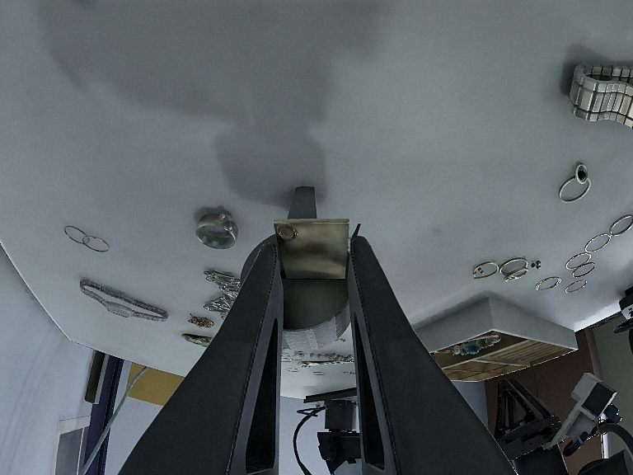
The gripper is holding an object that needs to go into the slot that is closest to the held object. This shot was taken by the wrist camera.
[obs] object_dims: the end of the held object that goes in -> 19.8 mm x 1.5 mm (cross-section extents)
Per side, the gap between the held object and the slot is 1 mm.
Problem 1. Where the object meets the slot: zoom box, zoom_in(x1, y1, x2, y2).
zoom_in(250, 170, 420, 340)
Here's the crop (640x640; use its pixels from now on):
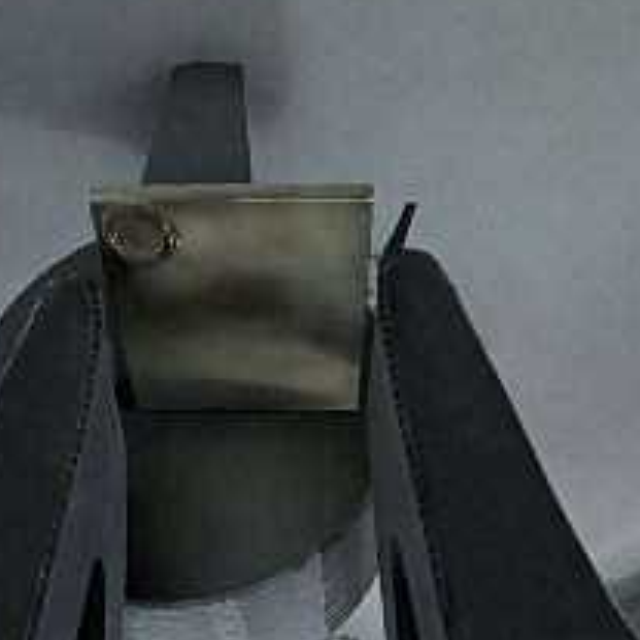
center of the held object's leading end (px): (248, 406)
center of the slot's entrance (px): (176, 394)
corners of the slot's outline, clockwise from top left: (58, 375), (301, 376), (300, 412), (52, 410)
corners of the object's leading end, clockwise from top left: (141, 399), (356, 397), (356, 411), (140, 414)
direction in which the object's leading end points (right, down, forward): [0.09, 0.57, 0.81]
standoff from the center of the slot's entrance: 0.001 m
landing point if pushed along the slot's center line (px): (249, 412)

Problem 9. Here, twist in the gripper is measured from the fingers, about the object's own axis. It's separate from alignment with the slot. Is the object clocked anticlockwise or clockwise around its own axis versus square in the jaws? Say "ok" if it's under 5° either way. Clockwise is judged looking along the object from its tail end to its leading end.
ok

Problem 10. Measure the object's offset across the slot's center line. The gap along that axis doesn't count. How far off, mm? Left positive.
-6 mm

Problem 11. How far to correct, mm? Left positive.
6 mm

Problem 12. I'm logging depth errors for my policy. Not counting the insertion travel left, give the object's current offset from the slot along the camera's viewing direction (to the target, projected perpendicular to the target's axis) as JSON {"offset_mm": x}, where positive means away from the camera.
{"offset_mm": -3}

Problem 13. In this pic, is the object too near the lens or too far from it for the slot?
Too near
